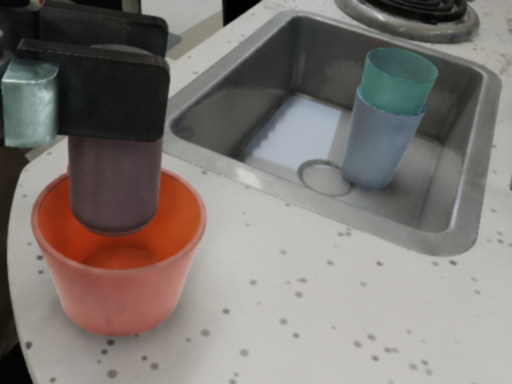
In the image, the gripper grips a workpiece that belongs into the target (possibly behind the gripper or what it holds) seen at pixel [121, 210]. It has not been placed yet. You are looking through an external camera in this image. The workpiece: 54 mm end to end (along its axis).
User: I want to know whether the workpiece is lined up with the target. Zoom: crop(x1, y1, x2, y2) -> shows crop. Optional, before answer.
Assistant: crop(0, 50, 290, 340)
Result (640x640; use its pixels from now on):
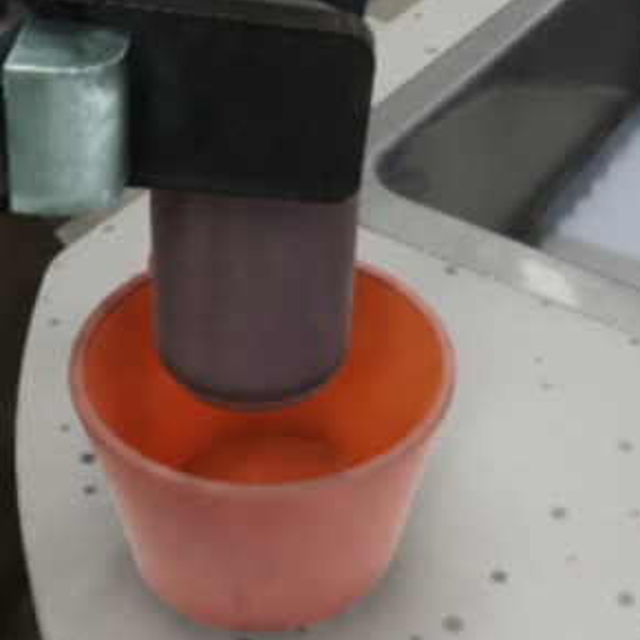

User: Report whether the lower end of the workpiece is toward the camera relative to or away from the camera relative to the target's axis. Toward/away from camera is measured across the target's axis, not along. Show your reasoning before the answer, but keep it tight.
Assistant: Bottom at (253, 360), target at (269, 354)
Gap along the axis ≈ 3.3 mm
Pushed straight in, it lands at (253, 376)
Its miss has a component of 22.6 px toward the camera
Scale that way ≈ 4.36 px/mm
Offset = 22.6 / 4.36 = 5.2 mm
=> toward

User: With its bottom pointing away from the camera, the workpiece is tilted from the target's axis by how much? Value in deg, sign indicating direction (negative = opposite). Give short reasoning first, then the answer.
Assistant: Bottom at (253, 360)
20 mm back along its center line: (255, 249)
If it were straight, that would be at (252, 253)
The difference has a component of 4.4 px away from the camera
At about 4.27 px/mm, that's 4.4 / 4.27 = 1.0 mm
Its back end leans asin(1.0 / 20) = 3° that way, so its bottom points toward the camera
=> -3

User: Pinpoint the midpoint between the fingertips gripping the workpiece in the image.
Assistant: (368, 49)

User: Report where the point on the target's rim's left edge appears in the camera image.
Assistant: (84, 355)

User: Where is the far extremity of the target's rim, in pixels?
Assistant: (268, 250)

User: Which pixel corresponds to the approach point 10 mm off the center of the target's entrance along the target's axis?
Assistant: (269, 304)
